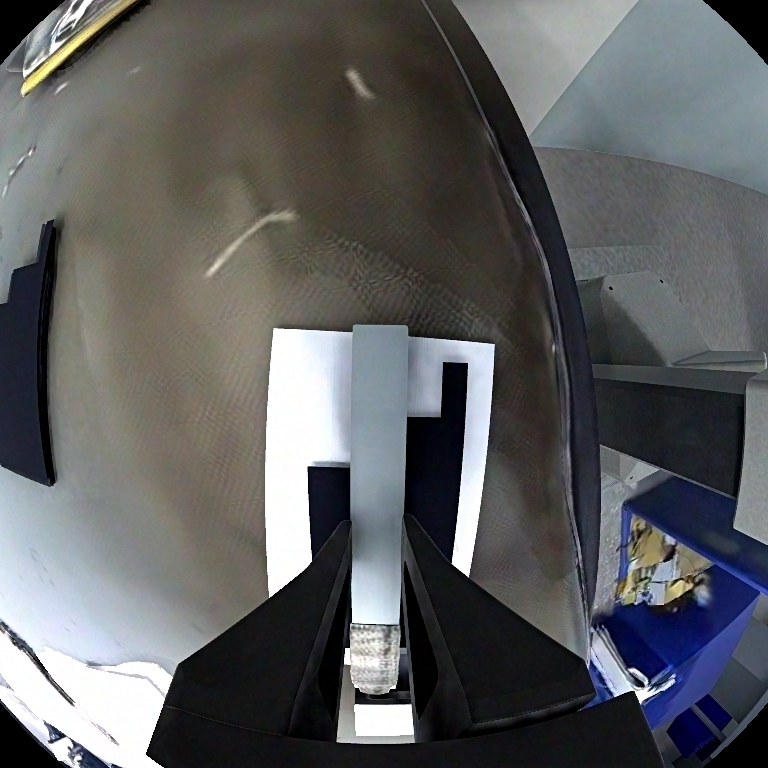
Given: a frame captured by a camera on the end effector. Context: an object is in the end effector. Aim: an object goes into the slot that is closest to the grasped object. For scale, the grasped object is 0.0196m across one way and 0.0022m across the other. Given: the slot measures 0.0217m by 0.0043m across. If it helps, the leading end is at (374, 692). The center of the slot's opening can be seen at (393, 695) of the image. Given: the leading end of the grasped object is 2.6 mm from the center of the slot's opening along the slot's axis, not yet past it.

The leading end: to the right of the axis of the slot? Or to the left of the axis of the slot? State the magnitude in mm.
8.2 mm left

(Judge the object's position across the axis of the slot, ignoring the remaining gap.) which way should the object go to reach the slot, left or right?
right

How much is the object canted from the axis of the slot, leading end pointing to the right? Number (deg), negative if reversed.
1

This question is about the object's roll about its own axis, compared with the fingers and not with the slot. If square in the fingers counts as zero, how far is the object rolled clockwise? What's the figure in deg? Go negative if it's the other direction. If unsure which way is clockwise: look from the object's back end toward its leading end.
2

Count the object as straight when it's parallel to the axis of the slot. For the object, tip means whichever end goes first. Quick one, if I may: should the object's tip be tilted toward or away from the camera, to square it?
Away

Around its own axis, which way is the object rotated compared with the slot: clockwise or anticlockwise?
Clockwise
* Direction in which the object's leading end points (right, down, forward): [-0.02, 1.00, 0.00]
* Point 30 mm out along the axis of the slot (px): (396, 655)
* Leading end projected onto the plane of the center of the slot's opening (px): (374, 695)
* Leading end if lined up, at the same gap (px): (393, 692)
